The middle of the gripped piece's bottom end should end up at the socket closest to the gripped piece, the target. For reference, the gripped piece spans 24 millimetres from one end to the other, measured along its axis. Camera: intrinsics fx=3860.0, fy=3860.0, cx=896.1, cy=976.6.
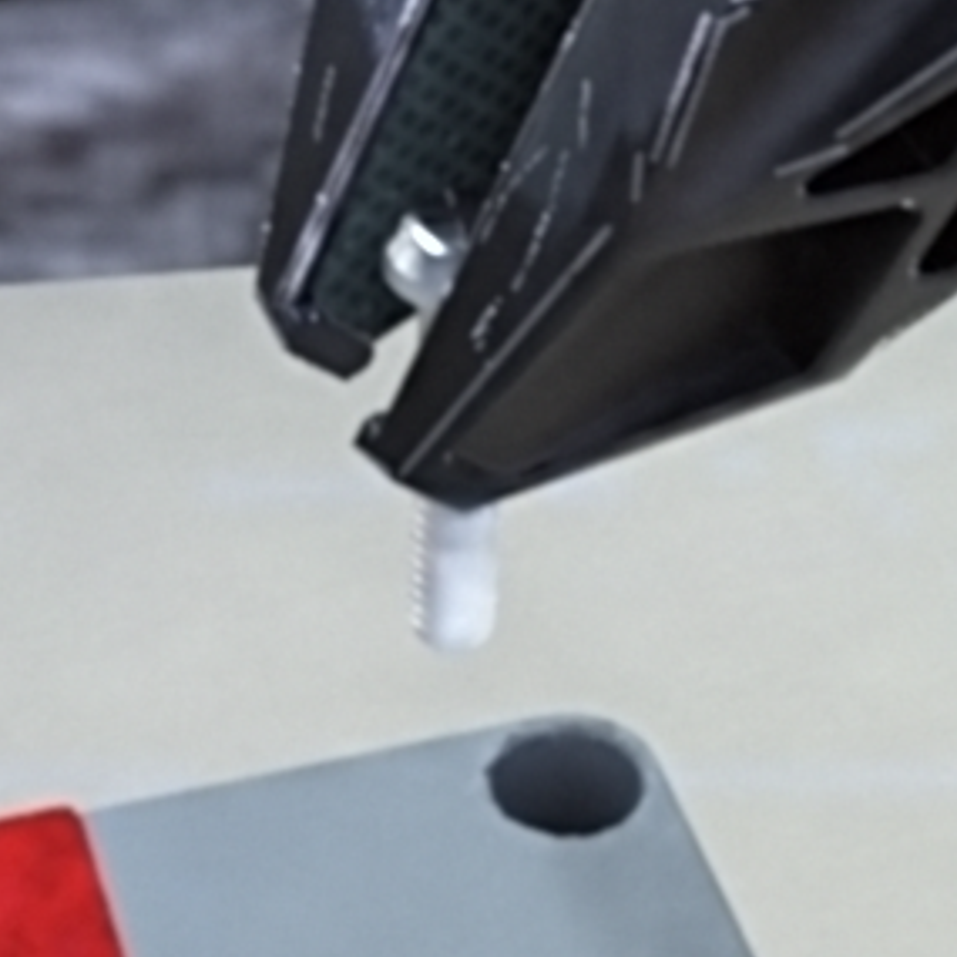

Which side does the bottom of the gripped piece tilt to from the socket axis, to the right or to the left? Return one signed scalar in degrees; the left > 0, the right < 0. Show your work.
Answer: Bottom at (451, 632)
20 mm back along its center line: (462, 289)
If it were straight, that would be at (446, 308)
The difference has a component of 15.7 px to the right
At about 21.99 px/mm, that's 15.7 / 21.99 = 0.7 mm
Its tail end leans asin(0.7 / 20) = 2° that way, so its bottom points to the left
So: 2
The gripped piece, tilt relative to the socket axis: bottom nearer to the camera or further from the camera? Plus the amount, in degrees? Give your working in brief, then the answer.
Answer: If it were straight, the gripped piece would be seen about 47° from end-on
It's seen about 52° from end-on
Its tail end leans 52 - 47 = 5° further from the camera, so its bottom points nearer to the camera
So: 5° nearer
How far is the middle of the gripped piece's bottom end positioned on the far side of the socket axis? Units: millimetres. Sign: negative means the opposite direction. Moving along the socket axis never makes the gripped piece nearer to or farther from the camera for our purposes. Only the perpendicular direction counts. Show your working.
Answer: Bottom at (451, 632), socket at (567, 779)
Gap along the axis ≈ 12.1 mm
Pushed straight in, it lands at (453, 805)
Its miss has a component of 26.0 px nearer to the camera
Scale that way ≈ 13.59 px/mm
Offset = 26.0 / 13.59 = 1.9 mm
So: -1.9
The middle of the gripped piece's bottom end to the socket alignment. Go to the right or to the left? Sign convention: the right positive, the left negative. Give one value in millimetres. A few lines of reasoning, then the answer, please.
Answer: Bottom at (451, 632), socket at (567, 779)
Gap along the axis ≈ 12.1 mm
Pushed straight in, it lands at (453, 805)
Its miss has a component of 113.5 px to the left
Scale that way ≈ 19.34 px/mm
Offset = 113.5 / 19.34 = 5.9 mm
So: 5.9
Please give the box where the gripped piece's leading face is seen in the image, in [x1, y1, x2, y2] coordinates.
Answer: [407, 606, 494, 659]
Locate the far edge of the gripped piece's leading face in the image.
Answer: (451, 605)
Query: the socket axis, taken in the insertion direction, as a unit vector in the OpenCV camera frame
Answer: [-0.07, 0.67, 0.73]
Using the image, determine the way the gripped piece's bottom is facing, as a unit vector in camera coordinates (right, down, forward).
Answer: [-0.10, 0.73, 0.68]
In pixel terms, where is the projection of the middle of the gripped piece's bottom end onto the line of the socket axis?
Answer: (570, 607)
